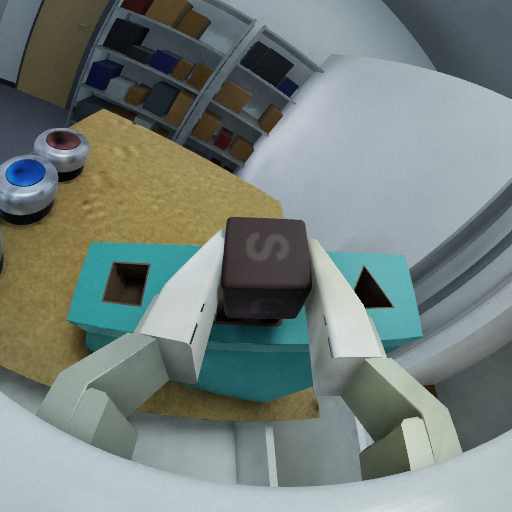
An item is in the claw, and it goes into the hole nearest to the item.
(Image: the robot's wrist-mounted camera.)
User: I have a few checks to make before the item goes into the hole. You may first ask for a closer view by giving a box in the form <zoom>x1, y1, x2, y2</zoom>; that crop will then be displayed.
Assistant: <zoom>180, 210, 340, 370</zoom>
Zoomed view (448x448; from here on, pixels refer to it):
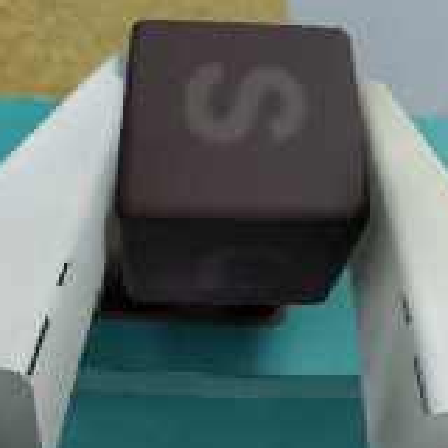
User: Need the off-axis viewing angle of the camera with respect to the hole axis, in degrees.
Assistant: 22 degrees
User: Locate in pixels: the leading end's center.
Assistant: (227, 217)
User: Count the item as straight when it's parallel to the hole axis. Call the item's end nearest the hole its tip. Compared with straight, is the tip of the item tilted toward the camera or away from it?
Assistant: The tip is tilted 3° toward the camera.
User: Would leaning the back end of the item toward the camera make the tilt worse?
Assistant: No
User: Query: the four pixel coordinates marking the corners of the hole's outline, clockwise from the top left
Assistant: (103, 142), (276, 149), (278, 318), (85, 309)
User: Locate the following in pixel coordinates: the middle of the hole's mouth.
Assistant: (186, 226)
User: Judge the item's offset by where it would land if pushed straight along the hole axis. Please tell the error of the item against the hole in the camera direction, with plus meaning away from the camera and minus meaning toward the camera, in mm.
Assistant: -2.7 mm
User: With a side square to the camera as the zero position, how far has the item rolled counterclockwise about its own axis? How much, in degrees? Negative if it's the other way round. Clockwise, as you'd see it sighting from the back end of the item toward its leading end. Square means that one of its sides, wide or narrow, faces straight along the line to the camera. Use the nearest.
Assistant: 8
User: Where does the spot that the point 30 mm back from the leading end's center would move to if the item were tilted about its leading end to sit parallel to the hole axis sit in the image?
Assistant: (240, 126)
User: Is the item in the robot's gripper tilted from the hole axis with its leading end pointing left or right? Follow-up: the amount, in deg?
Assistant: left, 1 degree
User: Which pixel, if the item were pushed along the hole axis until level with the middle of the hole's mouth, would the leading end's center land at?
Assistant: (224, 242)
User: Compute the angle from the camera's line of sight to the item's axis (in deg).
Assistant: 27 degrees
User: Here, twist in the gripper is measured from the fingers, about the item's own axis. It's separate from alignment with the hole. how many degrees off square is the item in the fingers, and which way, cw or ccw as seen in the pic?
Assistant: 5° ccw
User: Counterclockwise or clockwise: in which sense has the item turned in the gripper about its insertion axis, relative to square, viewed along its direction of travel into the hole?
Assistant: Counterclockwise
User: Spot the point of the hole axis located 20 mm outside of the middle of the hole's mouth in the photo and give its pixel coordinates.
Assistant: (186, 177)
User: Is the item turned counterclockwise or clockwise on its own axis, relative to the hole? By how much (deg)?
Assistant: counterclockwise, 1 degree
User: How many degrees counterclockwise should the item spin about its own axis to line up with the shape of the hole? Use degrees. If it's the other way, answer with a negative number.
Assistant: -1
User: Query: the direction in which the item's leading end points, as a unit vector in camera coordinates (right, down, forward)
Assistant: [-0.05, 0.56, 0.83]
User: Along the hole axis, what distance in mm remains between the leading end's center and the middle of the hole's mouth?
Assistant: 11.6 mm
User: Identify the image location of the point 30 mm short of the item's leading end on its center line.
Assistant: (243, 114)
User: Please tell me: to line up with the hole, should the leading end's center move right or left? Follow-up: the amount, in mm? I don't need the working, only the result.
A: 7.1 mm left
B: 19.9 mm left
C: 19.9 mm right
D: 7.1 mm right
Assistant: A
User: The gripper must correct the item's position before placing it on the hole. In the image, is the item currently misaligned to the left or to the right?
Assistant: To the right
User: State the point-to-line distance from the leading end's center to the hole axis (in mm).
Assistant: 7.7 mm
